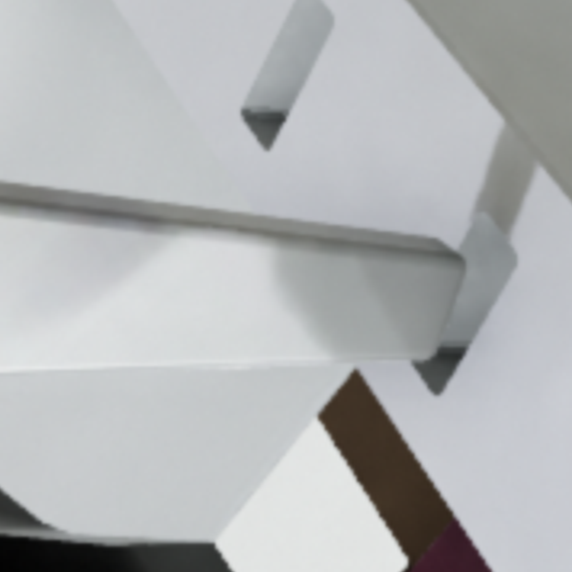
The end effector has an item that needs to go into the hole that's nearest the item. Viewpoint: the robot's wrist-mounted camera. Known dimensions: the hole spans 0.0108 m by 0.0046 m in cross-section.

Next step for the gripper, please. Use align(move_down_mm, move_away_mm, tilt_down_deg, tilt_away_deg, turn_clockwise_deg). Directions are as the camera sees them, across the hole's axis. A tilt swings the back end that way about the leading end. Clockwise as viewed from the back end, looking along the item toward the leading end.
align(0.3, 0.2, 0, 0, 15)
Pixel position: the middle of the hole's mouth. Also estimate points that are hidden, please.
(459, 304)
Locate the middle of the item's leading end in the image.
(441, 299)
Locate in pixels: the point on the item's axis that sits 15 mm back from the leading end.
(225, 288)
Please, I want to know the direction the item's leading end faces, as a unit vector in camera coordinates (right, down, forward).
[0.81, 0.09, 0.59]
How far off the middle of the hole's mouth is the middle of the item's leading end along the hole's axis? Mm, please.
2 mm
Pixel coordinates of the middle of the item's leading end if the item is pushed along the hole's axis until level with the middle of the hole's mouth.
(462, 300)
